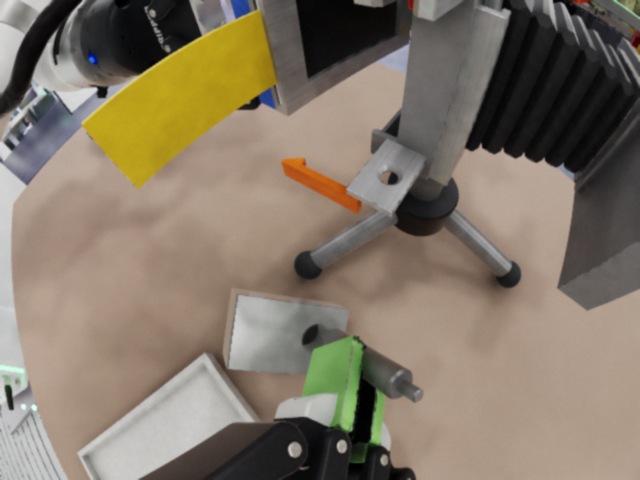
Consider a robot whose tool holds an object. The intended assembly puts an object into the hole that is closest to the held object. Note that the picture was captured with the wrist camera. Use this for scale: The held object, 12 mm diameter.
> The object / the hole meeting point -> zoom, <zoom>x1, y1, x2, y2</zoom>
<zoom>260, 280, 370, 390</zoom>
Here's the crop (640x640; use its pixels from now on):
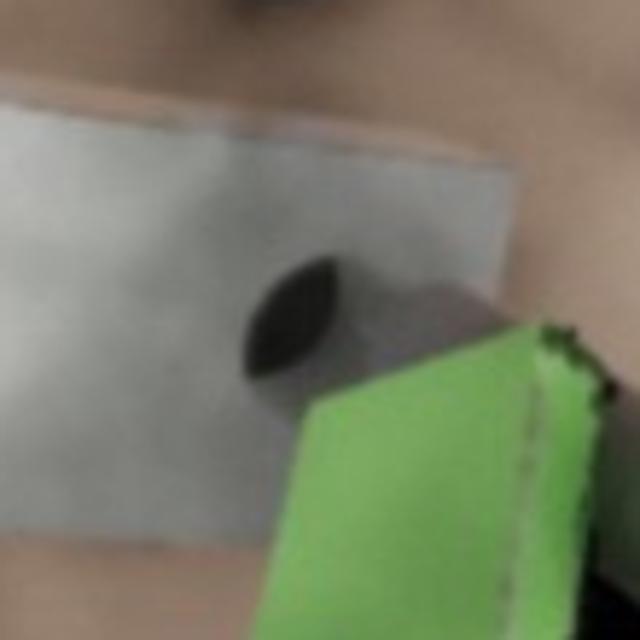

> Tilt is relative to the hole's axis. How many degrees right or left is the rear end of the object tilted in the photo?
2° right.

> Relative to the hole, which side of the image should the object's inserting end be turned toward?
Right

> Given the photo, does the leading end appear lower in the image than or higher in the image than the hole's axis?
higher

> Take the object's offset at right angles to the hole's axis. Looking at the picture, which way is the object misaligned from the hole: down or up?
Up

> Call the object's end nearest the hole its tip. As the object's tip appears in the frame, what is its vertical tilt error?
Tip tilted up
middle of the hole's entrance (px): (337, 349)
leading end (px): (380, 309)
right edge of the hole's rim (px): (426, 338)
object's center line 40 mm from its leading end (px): (637, 490)
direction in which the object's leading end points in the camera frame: [-0.42, -0.04, 0.91]
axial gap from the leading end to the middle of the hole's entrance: 4.9 mm
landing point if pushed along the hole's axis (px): (358, 296)
